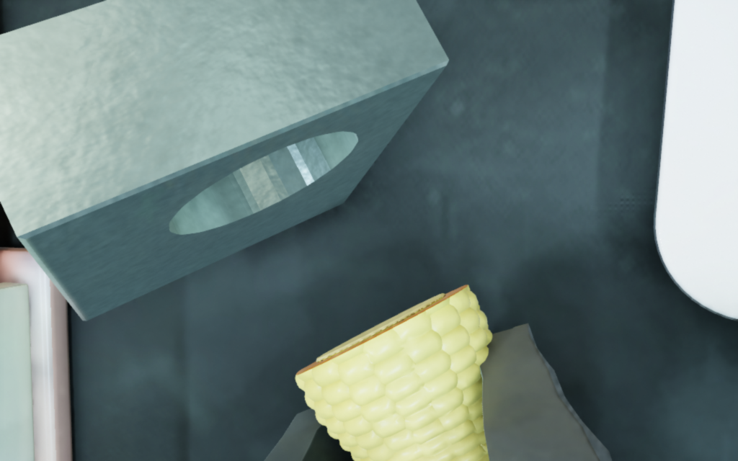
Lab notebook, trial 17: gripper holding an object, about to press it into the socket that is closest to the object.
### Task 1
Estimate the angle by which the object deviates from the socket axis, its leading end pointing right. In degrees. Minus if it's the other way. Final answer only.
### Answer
0

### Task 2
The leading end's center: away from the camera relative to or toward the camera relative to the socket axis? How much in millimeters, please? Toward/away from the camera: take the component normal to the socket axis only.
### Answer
away, 2.5 mm

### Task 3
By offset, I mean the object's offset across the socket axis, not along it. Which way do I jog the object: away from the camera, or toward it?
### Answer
toward

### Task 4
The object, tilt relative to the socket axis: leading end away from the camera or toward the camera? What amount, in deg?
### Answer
toward, 1 degree

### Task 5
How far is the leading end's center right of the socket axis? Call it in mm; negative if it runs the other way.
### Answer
7.1

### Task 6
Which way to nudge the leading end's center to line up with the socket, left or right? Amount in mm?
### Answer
left, 7.1 mm

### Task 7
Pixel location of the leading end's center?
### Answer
(379, 325)

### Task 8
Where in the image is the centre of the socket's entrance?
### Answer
(265, 185)

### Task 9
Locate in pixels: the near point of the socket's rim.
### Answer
(251, 162)

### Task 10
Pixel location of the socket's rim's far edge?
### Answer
(277, 202)

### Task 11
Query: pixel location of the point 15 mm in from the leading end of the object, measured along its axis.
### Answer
(415, 395)

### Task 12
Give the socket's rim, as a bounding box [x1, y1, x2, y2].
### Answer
[169, 131, 358, 234]

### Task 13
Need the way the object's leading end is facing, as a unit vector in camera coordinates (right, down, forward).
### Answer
[-0.46, -0.88, 0.09]

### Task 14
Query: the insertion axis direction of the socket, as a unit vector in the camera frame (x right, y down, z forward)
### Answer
[-0.46, -0.88, 0.11]

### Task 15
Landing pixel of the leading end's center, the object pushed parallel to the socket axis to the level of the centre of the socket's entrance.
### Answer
(299, 171)

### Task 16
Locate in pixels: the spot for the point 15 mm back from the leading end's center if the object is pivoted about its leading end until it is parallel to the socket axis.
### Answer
(415, 395)

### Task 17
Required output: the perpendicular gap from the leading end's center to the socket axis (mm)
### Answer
7.5 mm
